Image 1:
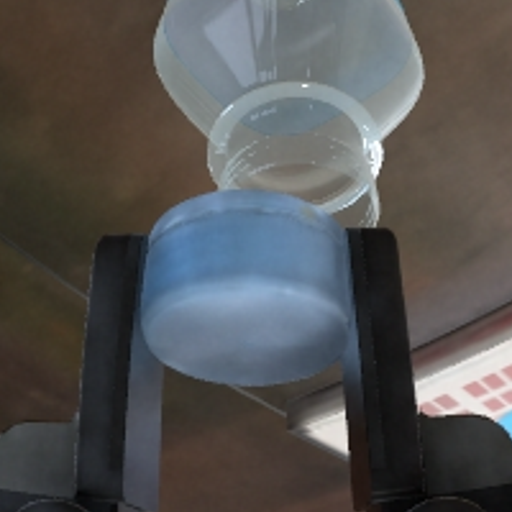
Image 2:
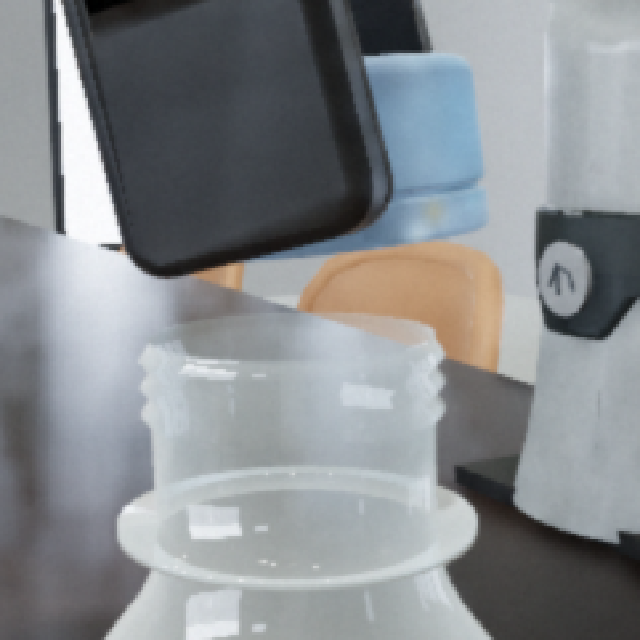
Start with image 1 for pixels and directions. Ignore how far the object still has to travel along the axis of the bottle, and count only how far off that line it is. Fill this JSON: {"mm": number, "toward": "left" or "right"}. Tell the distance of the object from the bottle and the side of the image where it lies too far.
{"mm": 8, "toward": "left"}
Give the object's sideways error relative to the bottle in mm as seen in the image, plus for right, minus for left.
-8 mm
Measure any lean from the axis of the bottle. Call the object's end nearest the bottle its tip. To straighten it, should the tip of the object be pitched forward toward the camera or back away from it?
The tip should be pitched back away from the camera.
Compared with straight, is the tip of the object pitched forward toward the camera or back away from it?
The tip is pitched forward toward the camera.
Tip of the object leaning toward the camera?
Yes
